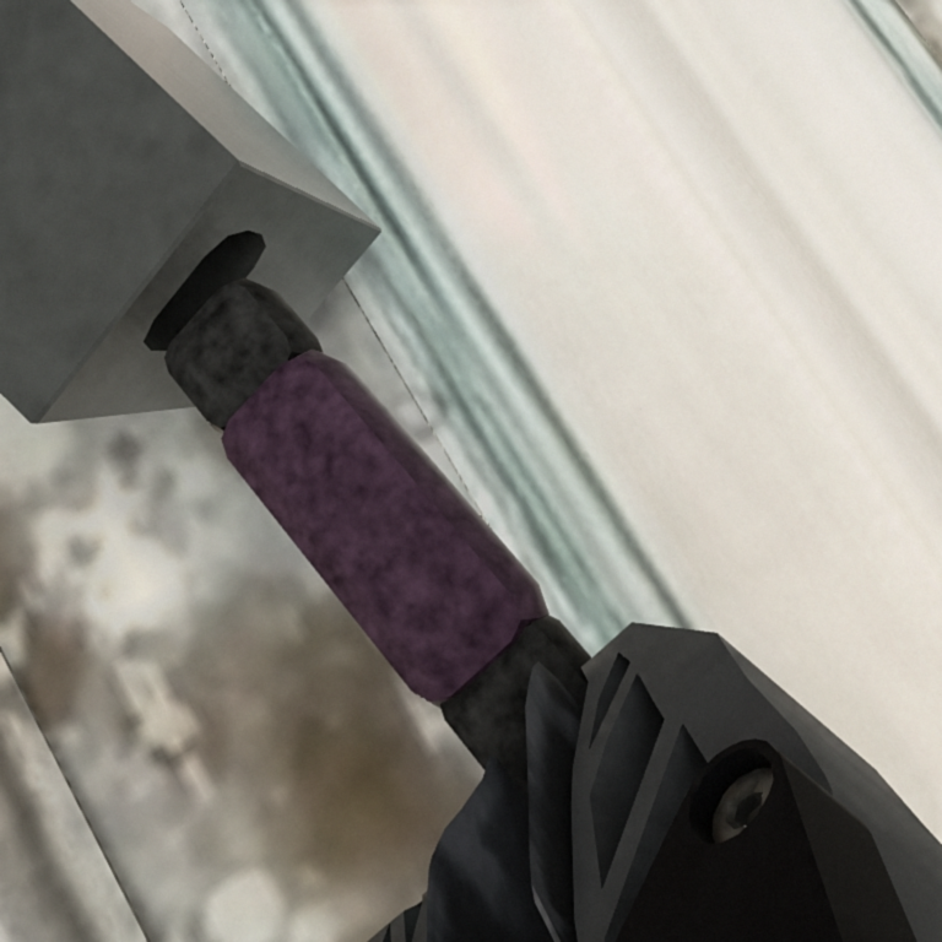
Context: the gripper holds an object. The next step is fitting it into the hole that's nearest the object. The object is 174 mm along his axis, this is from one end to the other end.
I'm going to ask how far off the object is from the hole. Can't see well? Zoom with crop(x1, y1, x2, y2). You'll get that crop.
crop(90, 200, 670, 780)
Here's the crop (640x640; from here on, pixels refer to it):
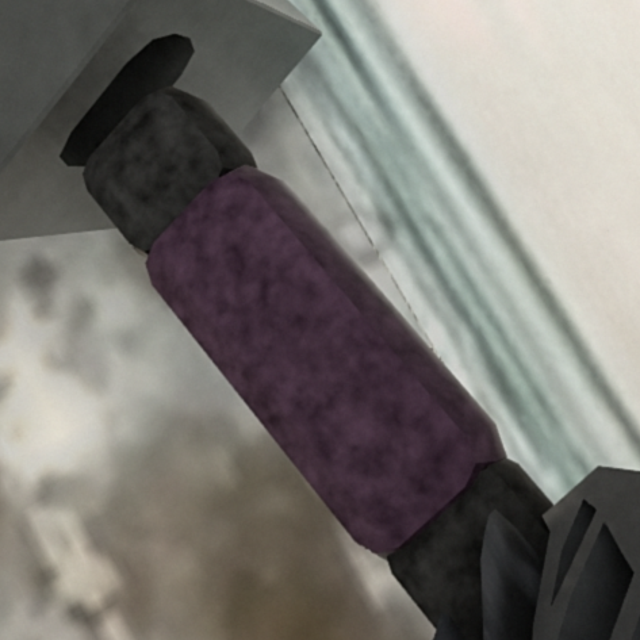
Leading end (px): (133, 128)
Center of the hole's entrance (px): (128, 102)
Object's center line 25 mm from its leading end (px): (253, 275)
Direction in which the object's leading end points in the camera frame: [-0.64, -0.73, 0.24]
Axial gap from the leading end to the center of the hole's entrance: 3.8 mm
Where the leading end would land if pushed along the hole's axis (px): (111, 107)
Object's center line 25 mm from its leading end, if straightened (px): (276, 267)
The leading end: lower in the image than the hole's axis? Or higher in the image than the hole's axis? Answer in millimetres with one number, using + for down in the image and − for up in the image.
2.0
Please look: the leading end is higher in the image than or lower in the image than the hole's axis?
Lower
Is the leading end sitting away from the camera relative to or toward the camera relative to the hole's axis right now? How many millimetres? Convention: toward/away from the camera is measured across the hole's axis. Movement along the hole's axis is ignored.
2.7 mm toward
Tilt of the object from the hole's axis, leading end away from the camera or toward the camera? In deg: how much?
11 degrees away
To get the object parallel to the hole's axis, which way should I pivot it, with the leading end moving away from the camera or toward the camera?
Toward
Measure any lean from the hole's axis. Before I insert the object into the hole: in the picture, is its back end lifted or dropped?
Dropped
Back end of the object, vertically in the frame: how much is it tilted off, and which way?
6°, down
